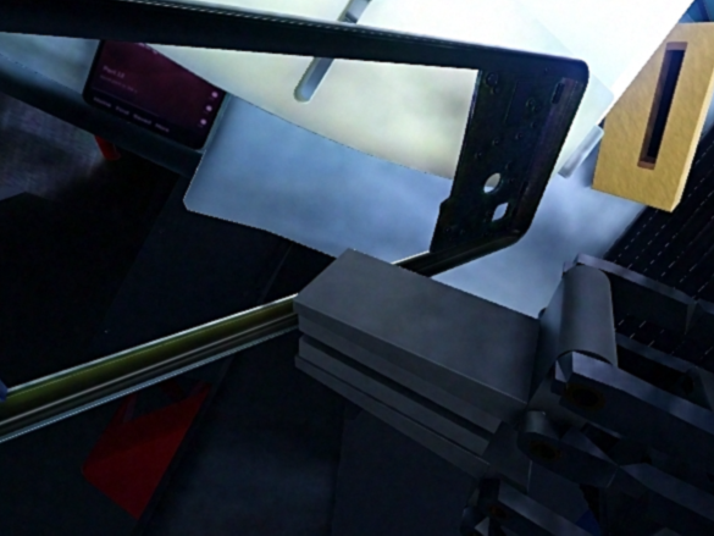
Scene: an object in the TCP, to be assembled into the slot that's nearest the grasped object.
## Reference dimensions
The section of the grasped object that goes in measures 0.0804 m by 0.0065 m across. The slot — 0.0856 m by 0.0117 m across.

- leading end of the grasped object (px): (549, 160)
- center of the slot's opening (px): (660, 109)
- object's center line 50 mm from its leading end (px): (452, 178)
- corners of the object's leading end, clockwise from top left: (576, 71), (592, 76), (528, 232), (518, 224)
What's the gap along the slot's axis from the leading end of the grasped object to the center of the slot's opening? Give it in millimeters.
Can't tell exactly from nearly end-on: about 161 to 192 mm. A look from the side would settle it.
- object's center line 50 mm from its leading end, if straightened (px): (467, 194)
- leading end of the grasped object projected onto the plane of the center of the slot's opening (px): (665, 114)
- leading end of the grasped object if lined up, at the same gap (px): (541, 152)
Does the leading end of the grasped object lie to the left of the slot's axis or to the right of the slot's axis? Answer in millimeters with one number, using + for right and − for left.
4.0
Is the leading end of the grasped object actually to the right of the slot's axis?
yes
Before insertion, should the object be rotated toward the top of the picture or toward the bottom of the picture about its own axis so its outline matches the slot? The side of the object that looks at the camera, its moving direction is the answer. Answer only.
up
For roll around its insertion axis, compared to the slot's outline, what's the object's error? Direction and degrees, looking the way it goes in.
Clockwise 13°
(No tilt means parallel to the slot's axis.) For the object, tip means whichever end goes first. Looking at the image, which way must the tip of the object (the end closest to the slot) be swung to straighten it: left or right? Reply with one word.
left
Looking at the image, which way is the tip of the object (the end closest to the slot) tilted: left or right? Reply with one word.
right
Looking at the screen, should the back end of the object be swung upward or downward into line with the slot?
downward
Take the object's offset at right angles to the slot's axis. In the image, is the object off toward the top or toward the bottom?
Bottom
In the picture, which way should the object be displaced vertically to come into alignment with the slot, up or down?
Up
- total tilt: 9°
